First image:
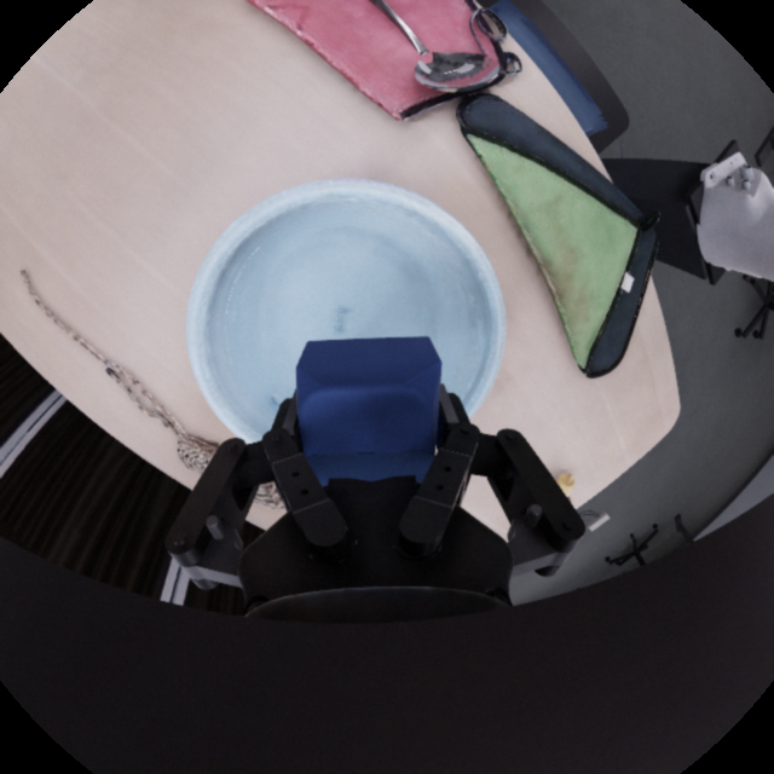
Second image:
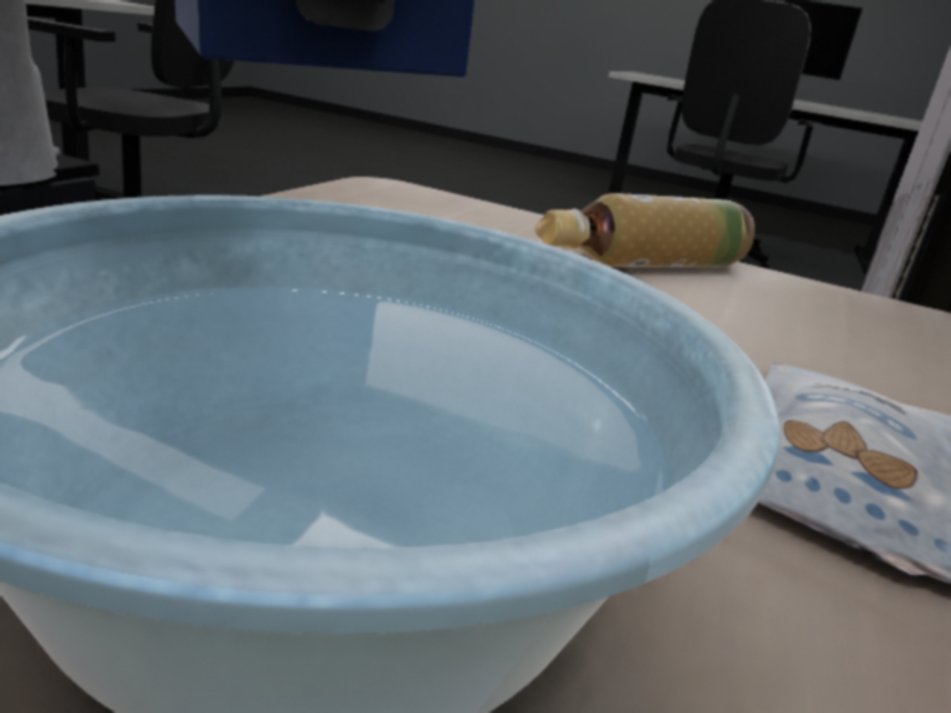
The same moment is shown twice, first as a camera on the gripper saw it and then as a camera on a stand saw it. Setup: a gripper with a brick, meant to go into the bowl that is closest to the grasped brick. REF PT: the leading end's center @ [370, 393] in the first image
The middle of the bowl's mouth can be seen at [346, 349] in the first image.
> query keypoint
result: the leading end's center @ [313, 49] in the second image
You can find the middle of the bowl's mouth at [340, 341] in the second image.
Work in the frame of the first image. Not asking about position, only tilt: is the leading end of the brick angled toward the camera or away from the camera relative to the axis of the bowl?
Away
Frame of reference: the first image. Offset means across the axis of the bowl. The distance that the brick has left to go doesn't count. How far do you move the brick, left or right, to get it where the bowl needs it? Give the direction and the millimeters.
13.7 mm left
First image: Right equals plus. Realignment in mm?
-13.7 mm
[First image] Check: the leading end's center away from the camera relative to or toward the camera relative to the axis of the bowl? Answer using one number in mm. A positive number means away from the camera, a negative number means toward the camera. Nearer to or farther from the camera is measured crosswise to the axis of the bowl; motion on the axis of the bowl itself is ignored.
-10.7
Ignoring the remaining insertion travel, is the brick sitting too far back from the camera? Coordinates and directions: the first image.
No.
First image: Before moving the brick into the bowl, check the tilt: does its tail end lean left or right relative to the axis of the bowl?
Left
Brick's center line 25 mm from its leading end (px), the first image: [371, 418]
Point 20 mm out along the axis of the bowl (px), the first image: [346, 360]
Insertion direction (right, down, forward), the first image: [-0.11, -0.52, 0.85]
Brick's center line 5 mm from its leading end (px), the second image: [314, 30]
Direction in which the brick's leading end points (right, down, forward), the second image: [-0.13, 0.88, 0.46]
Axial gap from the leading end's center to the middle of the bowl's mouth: 83.2 mm
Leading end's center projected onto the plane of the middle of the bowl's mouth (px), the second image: [297, 325]
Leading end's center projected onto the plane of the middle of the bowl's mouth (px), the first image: [363, 335]
